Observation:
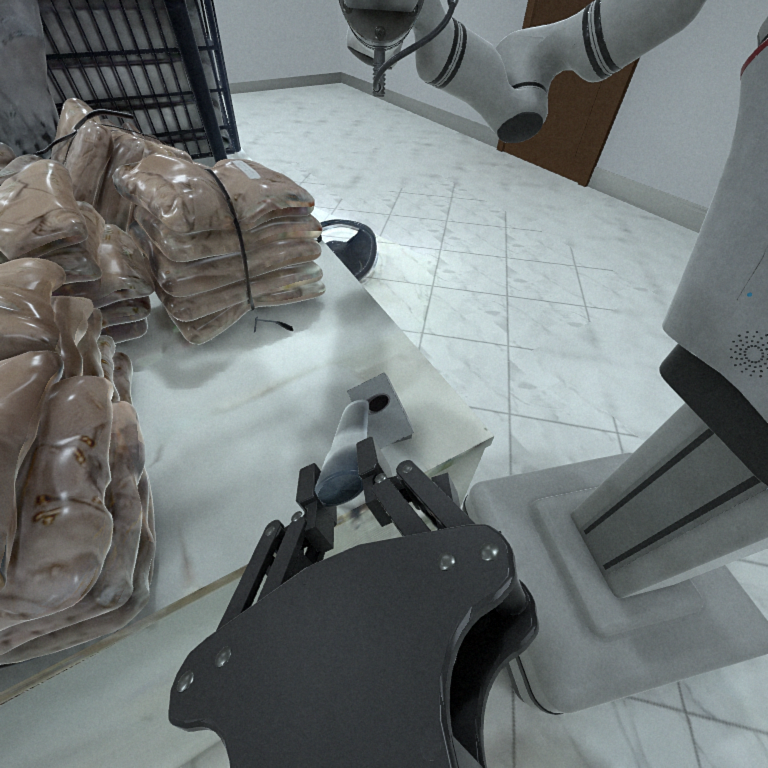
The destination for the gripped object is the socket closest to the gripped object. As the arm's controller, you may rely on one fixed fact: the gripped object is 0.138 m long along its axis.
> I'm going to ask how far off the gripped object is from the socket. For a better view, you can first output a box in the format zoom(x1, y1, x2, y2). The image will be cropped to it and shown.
zoom(320, 350, 430, 460)
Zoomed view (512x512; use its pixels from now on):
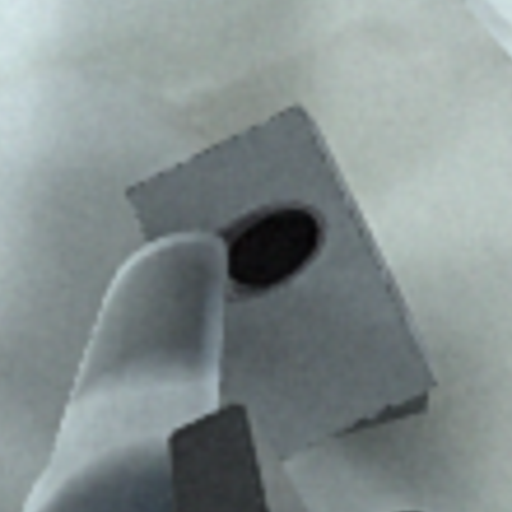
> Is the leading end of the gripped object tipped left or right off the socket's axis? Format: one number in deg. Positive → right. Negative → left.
-5
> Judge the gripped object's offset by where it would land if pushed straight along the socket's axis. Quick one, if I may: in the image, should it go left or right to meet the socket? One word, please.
right
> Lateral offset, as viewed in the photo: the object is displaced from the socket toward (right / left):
Left
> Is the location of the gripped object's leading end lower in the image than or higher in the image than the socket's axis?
Lower
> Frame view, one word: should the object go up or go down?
up
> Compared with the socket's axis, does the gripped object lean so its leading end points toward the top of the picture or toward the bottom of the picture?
Up
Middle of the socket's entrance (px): (260, 251)
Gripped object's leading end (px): (168, 270)
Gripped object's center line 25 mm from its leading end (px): (160, 309)
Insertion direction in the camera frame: [0.07, 0.03, 1.00]
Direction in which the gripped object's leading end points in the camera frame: [-0.03, -0.16, 0.99]
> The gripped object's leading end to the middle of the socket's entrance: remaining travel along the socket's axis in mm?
Unclear from nearly end-on: about 1 to 30 mm. A look from the side would settle it.
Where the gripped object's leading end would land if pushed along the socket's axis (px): (180, 268)
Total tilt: 12 degrees
